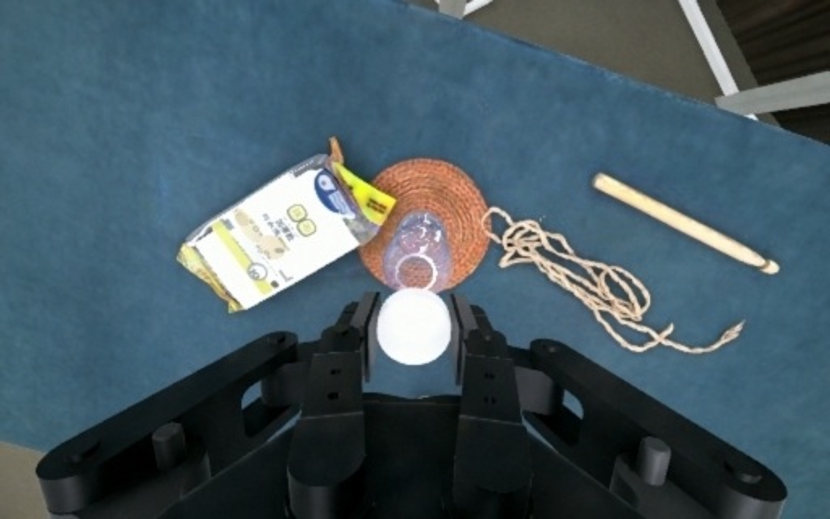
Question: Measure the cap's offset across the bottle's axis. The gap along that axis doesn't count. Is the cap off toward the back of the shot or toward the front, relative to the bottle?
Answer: Toward the front
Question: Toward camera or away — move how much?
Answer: 10.1 mm away from the camera.
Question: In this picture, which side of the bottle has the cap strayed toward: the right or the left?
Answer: It has strayed toward the right.
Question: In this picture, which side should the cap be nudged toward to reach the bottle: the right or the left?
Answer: It should be nudged toward the left.
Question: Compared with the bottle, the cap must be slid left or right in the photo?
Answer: Left
